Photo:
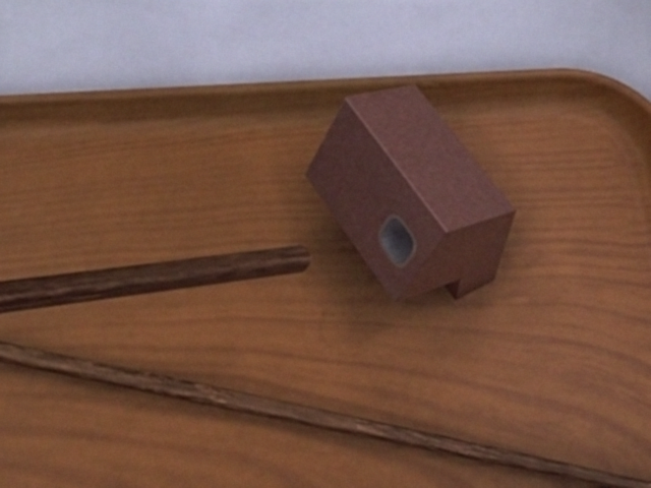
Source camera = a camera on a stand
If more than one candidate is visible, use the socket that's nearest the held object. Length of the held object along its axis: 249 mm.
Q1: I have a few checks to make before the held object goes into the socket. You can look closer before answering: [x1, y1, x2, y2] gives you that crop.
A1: [260, 70, 530, 340]
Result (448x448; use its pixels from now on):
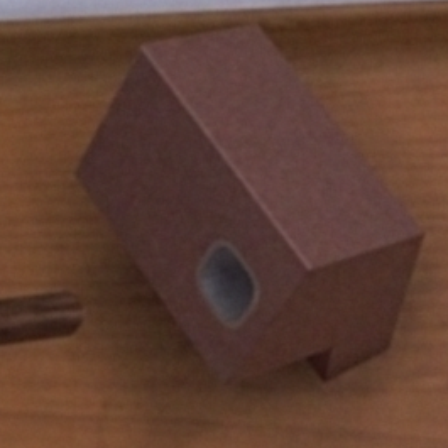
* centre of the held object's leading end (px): (73, 313)
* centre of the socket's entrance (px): (226, 284)
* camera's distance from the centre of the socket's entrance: 25.5 cm
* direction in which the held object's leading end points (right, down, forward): [0.82, -0.10, 0.57]
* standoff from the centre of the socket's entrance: 35.1 mm
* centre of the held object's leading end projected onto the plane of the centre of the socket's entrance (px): (242, 261)
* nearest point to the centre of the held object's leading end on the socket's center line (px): (59, 336)
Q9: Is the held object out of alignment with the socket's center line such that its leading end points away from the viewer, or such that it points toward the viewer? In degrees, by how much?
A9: toward, 1 degree
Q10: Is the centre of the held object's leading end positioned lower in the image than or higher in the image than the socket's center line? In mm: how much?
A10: higher, 2.8 mm
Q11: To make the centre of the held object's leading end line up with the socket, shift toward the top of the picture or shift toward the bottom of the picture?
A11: down
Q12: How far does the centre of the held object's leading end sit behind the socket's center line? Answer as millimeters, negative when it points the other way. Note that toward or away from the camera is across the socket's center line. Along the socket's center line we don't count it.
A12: -5.2
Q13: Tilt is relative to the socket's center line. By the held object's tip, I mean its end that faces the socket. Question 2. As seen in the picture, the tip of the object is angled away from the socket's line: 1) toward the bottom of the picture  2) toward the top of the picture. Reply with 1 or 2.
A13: 1
